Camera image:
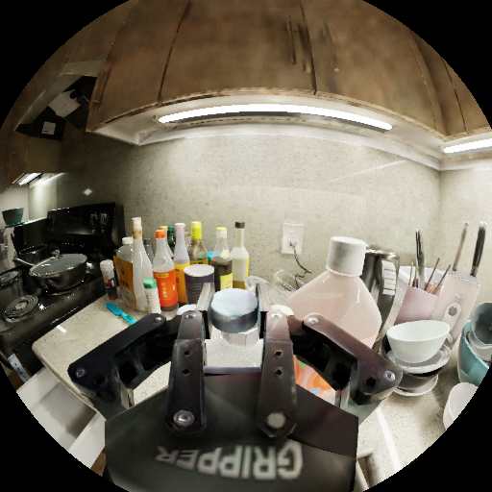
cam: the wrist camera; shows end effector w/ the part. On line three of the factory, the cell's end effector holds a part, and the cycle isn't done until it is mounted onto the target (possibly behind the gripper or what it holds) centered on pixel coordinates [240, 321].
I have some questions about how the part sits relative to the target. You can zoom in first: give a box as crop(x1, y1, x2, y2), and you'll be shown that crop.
crop(190, 260, 290, 360)
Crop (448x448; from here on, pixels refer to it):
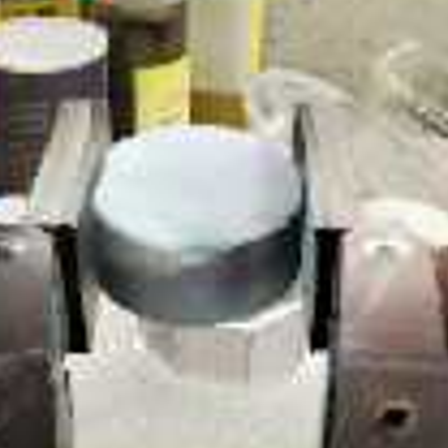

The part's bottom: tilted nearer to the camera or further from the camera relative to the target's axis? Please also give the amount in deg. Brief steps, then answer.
Bottom at (194, 255)
10 mm back along its center line: (194, 203)
If it were straight, that would be at (195, 200)
The difference has a component of 2.9 px nearer to the camera
At about 3.55 px/mm, that's 2.9 / 3.55 = 0.8 mm
Its top leans asin(0.8 / 10) = 5° that way, so its bottom points further from the camera
Final answer: 5° further

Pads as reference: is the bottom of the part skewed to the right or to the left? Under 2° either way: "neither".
neither

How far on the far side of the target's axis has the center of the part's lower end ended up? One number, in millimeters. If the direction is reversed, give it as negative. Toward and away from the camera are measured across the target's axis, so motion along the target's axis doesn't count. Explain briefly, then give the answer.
Bottom at (194, 255), target at (226, 275)
Gap along the axis ≈ 2.1 mm
Pushed straight on, it lands at (194, 266)
Its miss has a component of 7.9 px further from the camera
Scale that way ≈ 3.81 px/mm
Offset = 7.9 / 3.81 = 2.1 mm
Final answer: 2.1
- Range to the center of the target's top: 13.0 cm
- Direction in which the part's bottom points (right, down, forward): [-0.03, 0.95, 0.31]
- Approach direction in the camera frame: [-0.04, 0.97, 0.23]
